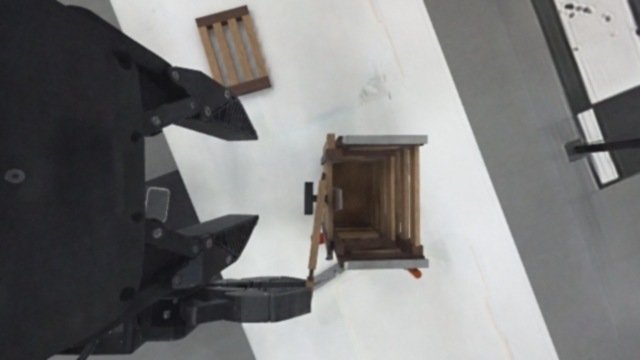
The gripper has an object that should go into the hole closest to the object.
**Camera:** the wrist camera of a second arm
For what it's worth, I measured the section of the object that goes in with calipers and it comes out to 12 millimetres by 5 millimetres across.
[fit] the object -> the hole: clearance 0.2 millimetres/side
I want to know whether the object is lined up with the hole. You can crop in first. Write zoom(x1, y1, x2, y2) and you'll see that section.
zoom(260, 140, 360, 240)
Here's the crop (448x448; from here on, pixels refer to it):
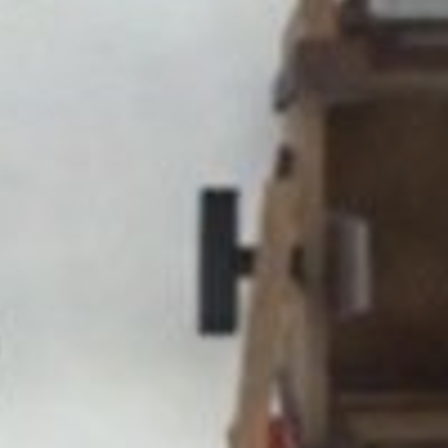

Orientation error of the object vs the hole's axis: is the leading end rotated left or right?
Right

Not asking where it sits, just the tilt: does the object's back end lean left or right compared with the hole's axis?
Left

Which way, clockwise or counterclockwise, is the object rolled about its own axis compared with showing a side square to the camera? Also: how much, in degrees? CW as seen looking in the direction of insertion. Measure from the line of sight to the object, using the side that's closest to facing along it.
Can't tell exactly from this view: probably between 14° clockwise and 33° counterclockwise. I'd look again from closer, or from another side.

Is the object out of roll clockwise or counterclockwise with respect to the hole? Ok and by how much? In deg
Can't tell exactly from this view: probably between 20° clockwise and 27° counterclockwise. I'd look again from closer, or from another side.

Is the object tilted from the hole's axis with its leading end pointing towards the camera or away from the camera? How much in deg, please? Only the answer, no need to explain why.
Away, 8°

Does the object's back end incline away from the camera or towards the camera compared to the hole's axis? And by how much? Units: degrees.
Towards, 8°
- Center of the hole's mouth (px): [318, 85]
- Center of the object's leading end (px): [286, 147]
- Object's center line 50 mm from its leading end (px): [263, 332]
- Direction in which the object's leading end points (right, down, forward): [0.13, -0.98, 0.12]
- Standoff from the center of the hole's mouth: 17 mm
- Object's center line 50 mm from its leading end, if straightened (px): [288, 331]
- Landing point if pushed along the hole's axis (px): [285, 83]
